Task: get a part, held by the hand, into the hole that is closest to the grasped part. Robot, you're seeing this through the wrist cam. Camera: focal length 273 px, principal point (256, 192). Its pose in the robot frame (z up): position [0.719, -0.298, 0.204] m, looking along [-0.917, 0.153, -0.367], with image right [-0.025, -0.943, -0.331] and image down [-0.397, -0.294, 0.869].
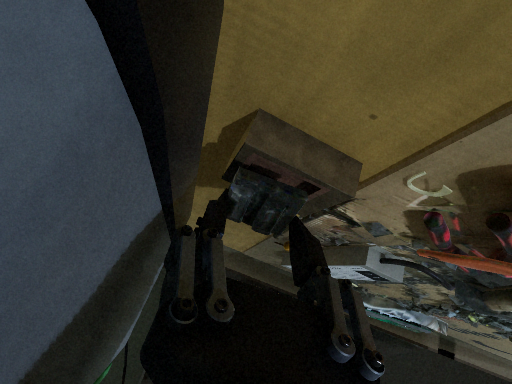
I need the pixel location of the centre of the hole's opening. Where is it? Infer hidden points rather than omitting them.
(278, 182)

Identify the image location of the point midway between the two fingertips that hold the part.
(259, 203)

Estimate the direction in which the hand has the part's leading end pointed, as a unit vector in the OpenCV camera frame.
[0.05, -0.63, 0.78]

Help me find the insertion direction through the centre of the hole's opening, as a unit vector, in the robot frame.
[0.00, 0.00, -1.00]

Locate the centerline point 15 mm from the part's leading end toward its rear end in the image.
(260, 211)

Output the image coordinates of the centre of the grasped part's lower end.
(261, 198)

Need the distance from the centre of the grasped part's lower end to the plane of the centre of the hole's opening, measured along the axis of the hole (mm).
20.5 mm

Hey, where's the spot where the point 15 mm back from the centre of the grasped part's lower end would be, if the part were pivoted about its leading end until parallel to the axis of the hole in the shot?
(254, 216)

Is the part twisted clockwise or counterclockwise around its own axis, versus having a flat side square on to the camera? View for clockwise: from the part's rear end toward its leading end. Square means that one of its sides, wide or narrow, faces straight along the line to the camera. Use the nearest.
clockwise

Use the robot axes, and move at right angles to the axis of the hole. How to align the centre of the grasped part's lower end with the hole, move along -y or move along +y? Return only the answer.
-y

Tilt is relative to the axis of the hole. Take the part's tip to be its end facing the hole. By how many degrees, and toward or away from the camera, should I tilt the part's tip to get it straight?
30.0 degrees, toward the camera.

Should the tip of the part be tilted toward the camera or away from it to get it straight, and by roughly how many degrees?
Toward the camera, 30.0°

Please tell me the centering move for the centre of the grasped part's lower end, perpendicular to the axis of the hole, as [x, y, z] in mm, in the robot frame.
[-7.3, -7.9, 0.0]

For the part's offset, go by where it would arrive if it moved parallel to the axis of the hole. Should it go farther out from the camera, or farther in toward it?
Farther out from the camera, 6.3 mm.

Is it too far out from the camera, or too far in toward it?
Too far in toward the camera, 6.3 mm.

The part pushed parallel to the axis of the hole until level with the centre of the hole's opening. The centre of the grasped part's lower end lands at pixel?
(269, 175)

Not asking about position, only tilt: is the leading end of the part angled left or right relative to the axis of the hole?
left
